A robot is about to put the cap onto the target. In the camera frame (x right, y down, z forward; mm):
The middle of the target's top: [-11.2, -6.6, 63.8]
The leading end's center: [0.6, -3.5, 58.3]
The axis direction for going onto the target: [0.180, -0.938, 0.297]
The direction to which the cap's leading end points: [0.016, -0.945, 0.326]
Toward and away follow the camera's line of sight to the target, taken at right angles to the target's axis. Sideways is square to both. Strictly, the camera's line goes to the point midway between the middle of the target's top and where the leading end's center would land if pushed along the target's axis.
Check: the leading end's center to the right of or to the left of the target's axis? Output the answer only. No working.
right

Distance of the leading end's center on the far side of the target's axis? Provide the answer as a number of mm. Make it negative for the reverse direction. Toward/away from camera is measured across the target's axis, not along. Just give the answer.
-6.3

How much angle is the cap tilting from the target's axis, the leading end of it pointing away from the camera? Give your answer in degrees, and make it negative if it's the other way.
3

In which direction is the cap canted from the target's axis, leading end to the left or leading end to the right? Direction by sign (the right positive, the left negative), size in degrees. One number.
-9
